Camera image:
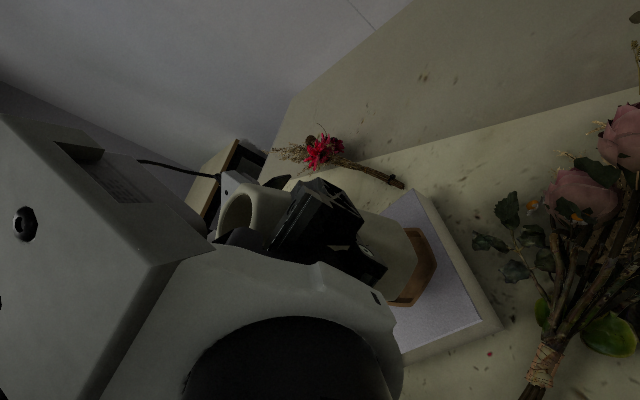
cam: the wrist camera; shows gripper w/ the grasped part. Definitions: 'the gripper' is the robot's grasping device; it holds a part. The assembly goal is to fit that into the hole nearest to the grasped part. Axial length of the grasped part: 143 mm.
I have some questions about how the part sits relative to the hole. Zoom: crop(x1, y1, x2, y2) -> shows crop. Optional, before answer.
crop(230, 70, 560, 400)
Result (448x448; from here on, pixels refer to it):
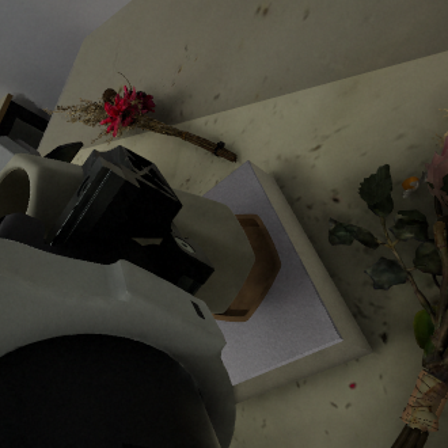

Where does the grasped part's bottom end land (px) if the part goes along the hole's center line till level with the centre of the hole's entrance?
[234, 271]

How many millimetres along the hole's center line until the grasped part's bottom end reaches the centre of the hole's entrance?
36 mm

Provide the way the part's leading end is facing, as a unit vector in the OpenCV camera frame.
[0.67, 0.29, 0.68]

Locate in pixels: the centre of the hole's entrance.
[226, 264]

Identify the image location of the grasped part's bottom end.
[200, 256]

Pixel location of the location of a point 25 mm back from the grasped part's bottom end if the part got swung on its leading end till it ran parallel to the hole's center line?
[173, 244]

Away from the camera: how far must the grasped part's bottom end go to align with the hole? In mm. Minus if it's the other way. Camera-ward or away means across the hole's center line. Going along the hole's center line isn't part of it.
9

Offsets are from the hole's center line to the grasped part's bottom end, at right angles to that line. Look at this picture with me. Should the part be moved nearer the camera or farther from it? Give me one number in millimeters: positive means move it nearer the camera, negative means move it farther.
-9 mm

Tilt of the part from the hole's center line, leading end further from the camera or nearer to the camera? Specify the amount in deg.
13 degrees further

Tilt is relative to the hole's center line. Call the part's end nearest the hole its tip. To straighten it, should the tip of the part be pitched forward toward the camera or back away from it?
The tip should be pitched forward toward the camera.

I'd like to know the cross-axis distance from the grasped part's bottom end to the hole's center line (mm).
9
